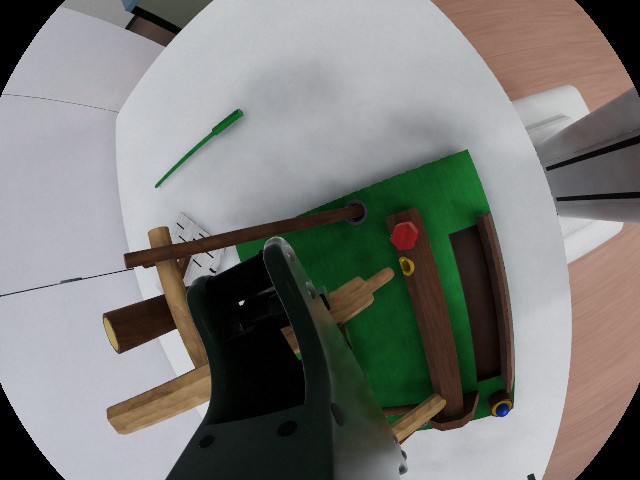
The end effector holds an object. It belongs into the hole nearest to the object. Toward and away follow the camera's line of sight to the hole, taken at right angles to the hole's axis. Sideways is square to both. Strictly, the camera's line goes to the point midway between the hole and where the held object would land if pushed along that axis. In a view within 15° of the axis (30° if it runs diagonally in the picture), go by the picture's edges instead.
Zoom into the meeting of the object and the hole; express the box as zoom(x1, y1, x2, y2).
zoom(340, 220, 440, 320)
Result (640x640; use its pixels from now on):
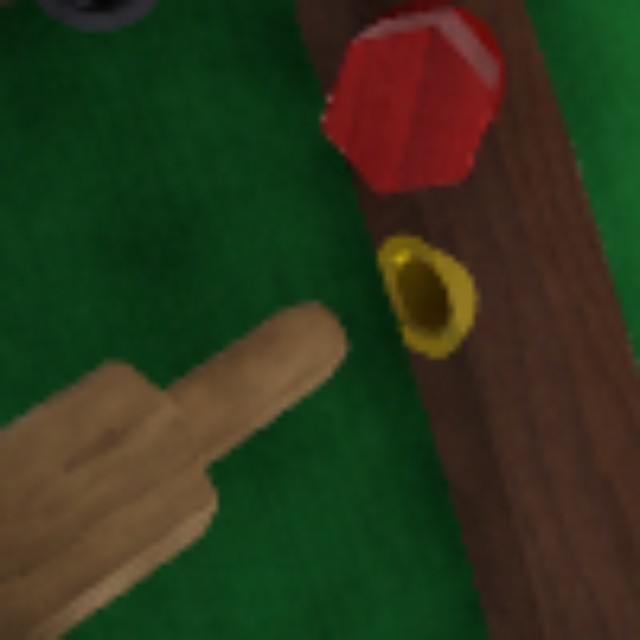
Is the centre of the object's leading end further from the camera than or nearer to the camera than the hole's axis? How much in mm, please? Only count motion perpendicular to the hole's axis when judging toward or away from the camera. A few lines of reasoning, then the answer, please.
Leading end at (325, 329), hole at (419, 296)
Gap along the axis ≈ 17.5 mm
Pushed straight in, it lands at (452, 266)
Its miss has a component of 42.4 px nearer to the camera
Scale that way ≈ 5.71 px/mm
Offset = 42.4 / 5.71 = 7.4 mm
Answer: Nearer, 7.4 mm
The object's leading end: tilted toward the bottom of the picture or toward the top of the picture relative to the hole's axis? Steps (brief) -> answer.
Leading end at (325, 329)
30 mm back along its center line: (91, 492)
If it were straight, that would be at (66, 450)
The difference has a component of 48.4 px toward the bottom of the picture
At about 11.18 px/mm, that's 48.4 / 11.18 = 4.3 mm
Its tail end leans asin(4.3 / 30) = 8° that way, so its leading end points toward the top of the picture
Answer: Up
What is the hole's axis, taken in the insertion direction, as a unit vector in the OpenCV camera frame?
[0.89, -0.30, 0.34]
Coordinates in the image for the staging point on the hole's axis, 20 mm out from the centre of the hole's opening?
(276, 367)
